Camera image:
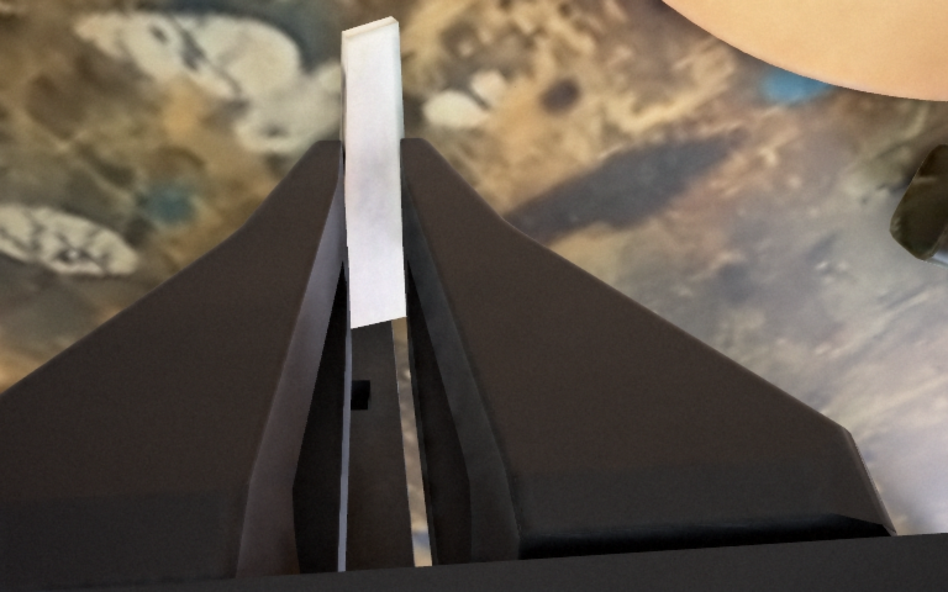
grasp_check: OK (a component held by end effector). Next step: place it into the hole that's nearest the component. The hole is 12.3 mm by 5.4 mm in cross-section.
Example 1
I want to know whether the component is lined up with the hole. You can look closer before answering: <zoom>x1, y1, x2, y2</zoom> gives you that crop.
<zoom>180, 30, 590, 440</zoom>
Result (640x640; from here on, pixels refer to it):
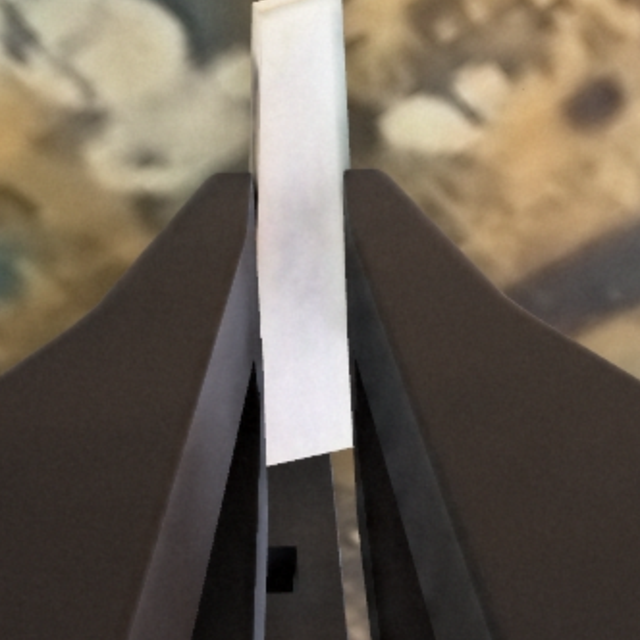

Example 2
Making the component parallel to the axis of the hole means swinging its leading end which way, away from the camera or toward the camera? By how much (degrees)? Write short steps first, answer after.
If it were straight, the component would be seen about 46° from end-on
It's seen about 59° from end-on
Its rear end leans 59 - 46 = 13° away from the camera, so its leading end points toward the camera
So: Away, 13°

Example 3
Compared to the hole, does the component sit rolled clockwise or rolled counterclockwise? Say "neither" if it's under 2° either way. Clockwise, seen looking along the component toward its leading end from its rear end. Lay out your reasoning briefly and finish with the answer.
Across its leading end, its midline runs from [249, 461] to [359, 440]
Matched to the hole, that would run from [246, 453] to [362, 448]
So it's rolled about 15° counterclockwise
So: Counterclockwise

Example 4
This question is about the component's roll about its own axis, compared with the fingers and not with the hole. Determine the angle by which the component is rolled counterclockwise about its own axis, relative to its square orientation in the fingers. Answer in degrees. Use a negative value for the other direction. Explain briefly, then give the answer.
Across its leading end, its midline runs from [249, 461] to [359, 440]
Square in the fingers, that would run from [246, 452] to [362, 449]
So it's rolled about 17° counterclockwise
So: 17

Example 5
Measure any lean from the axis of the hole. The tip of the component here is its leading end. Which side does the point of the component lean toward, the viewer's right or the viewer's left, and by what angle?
The viewer's right, 5°

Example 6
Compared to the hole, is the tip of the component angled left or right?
Right.

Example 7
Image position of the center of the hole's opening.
[226, 569]

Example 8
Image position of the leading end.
[304, 451]

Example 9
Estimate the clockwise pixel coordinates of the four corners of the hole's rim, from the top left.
[154, 547], [296, 546], [299, 592], [154, 594]

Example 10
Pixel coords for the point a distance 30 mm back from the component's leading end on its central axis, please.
[297, 93]

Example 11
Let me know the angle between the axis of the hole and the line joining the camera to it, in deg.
42°

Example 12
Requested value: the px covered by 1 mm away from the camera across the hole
8.7

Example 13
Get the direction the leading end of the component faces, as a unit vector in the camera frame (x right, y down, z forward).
[-0.03, 0.87, 0.50]

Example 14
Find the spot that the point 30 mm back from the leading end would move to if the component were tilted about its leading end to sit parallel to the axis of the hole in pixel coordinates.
[330, 137]

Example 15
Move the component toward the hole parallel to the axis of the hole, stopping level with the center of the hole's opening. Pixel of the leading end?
[294, 575]

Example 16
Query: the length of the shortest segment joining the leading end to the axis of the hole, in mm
5.8 mm
